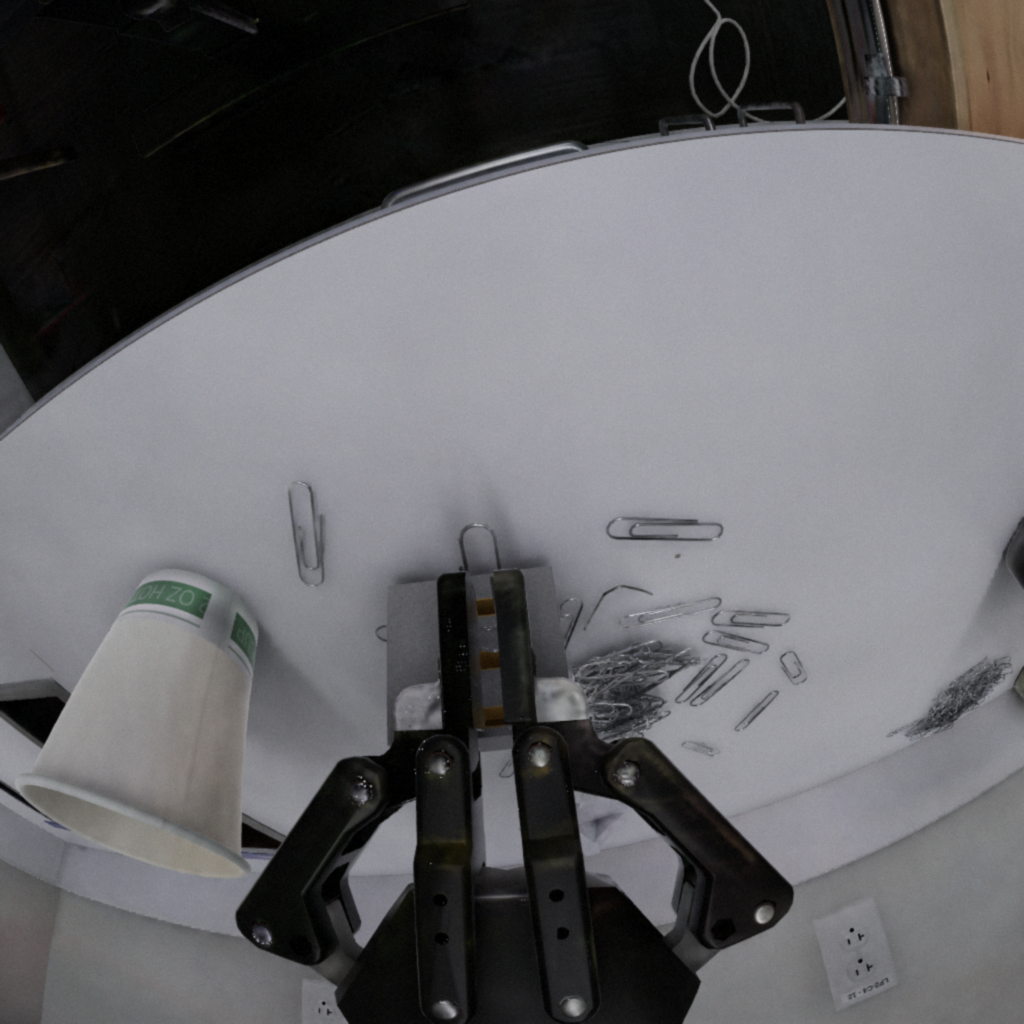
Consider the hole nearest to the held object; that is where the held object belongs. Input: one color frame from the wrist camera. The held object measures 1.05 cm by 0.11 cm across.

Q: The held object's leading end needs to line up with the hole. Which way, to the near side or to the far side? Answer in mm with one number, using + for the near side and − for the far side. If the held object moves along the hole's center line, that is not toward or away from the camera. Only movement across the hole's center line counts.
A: -3

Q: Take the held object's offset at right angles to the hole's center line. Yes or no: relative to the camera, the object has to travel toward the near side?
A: No

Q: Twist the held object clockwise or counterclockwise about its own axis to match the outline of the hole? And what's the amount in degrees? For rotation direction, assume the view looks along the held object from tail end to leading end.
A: 0.7 degrees counterclockwise

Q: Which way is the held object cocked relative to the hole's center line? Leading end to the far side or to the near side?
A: near side

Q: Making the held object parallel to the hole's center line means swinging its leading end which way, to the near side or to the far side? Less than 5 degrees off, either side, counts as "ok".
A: far side
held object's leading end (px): (496, 651)
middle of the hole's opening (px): (497, 658)
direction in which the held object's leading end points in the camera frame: [0.09, 0.78, 0.62]
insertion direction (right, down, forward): [0.08, 0.59, 0.80]
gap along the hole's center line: 13 mm
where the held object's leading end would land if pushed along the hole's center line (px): (500, 666)
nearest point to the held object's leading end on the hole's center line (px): (493, 643)
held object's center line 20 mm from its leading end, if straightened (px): (487, 624)
